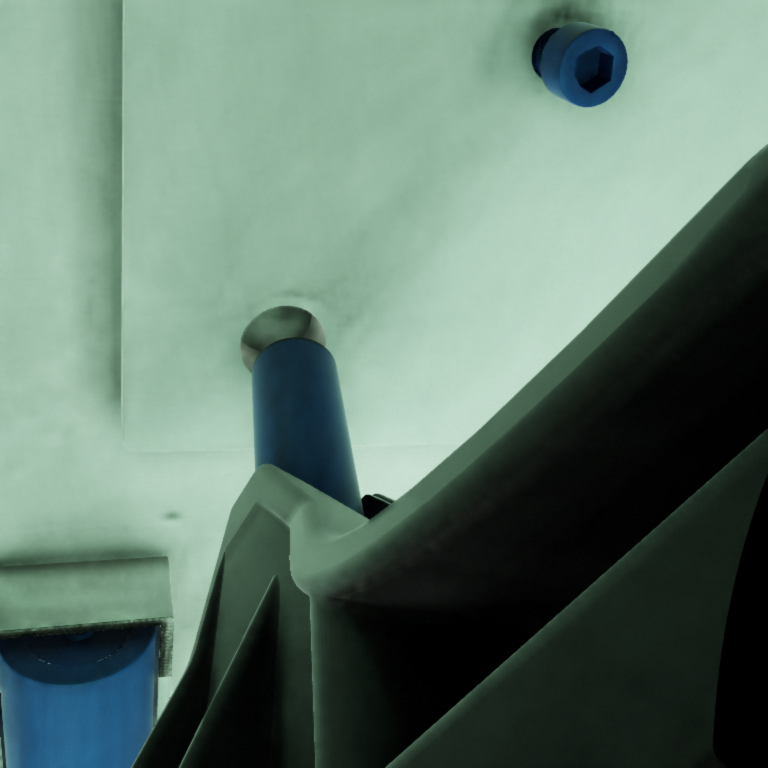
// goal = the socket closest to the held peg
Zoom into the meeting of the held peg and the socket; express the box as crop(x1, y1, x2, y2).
crop(140, 250, 410, 520)
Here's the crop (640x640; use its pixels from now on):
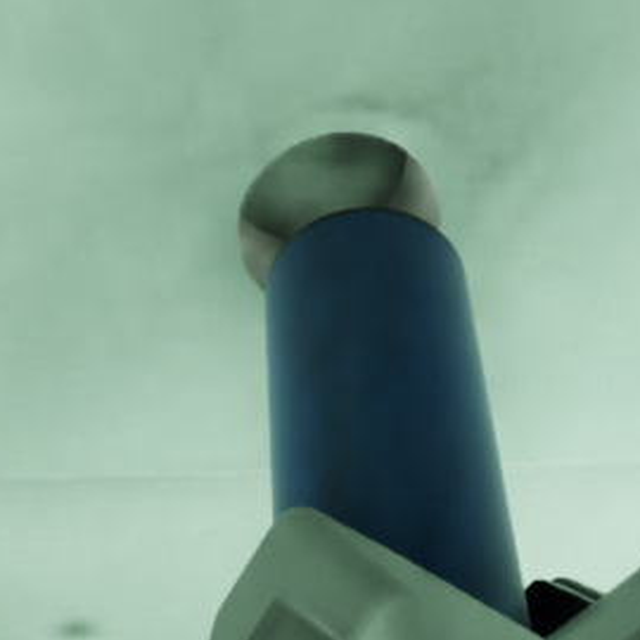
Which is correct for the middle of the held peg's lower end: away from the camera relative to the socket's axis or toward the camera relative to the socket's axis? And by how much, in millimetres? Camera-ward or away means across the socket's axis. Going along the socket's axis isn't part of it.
away, 0.8 mm
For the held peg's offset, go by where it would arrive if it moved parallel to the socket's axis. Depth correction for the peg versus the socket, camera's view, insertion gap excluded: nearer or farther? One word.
nearer
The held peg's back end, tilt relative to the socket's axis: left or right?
left
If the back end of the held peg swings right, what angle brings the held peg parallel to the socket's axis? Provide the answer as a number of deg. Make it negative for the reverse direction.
+8.0
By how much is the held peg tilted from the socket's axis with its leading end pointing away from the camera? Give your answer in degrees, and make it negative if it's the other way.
-2.0
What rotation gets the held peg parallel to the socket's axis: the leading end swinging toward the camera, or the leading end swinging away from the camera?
away
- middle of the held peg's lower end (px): (366, 290)
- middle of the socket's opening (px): (340, 226)
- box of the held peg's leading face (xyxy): [264, 203, 466, 372]
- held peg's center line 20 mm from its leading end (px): (383, 443)
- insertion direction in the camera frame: [-0.27, -0.48, 0.83]
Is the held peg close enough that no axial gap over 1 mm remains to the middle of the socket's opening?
no
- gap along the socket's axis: 9.9 mm
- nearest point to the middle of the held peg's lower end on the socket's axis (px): (361, 283)
